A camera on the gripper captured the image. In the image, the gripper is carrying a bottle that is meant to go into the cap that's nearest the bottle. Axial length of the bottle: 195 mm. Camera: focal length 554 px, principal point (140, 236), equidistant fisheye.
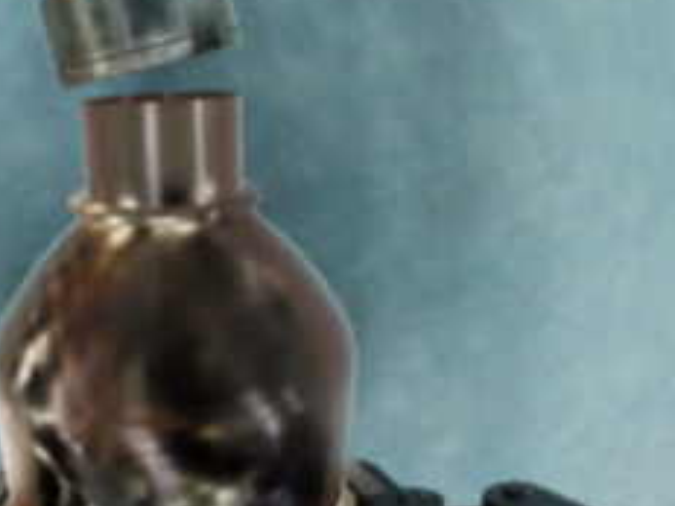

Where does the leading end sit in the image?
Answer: (160, 96)
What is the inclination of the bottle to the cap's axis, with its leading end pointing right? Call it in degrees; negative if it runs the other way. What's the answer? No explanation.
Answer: 11
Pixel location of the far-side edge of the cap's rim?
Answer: (150, 66)
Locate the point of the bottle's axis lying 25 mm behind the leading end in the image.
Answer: (167, 248)
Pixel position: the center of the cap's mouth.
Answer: (150, 67)
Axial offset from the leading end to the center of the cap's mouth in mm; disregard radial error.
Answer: 4.8 mm
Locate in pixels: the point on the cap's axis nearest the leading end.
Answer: (158, 96)
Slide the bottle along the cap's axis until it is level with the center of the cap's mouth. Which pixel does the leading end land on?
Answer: (152, 66)
